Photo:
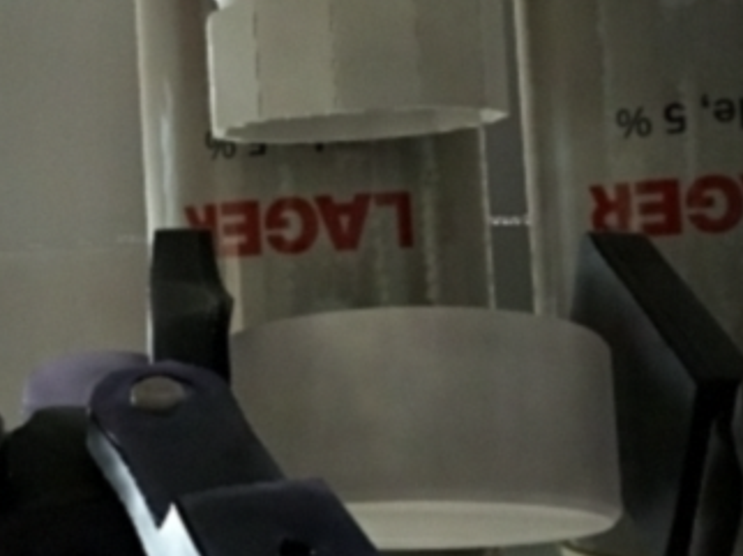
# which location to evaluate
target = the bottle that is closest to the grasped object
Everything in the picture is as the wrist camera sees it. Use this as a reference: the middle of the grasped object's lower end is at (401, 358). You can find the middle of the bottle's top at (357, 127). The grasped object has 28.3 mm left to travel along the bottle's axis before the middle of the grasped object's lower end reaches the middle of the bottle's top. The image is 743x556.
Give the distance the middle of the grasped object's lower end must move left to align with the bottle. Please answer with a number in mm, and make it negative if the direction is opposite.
3.6
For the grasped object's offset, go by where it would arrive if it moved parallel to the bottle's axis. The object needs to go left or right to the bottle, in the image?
Left
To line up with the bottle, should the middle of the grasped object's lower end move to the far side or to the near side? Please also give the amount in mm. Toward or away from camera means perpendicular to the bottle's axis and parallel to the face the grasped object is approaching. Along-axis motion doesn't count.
Can't tell exactly from this view: probably between 15.0 mm to the far side and 29.0 mm to the far side. I'd look again from closer, or from another side.
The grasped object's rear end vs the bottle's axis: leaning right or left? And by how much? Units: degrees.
left, 1 degree
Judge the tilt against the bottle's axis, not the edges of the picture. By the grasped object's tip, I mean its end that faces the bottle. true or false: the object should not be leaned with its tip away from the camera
true
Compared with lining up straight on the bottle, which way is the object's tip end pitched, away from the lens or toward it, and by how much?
Away from the lens, 17°
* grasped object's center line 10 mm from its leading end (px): (405, 448)
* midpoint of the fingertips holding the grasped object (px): (384, 305)
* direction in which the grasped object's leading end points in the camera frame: [0.01, -0.95, 0.32]
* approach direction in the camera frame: [-0.05, -1.00, 0.04]
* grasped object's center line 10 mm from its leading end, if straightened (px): (406, 448)
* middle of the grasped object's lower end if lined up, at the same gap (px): (369, 346)
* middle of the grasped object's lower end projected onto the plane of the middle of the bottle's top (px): (386, 104)
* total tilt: 17 degrees
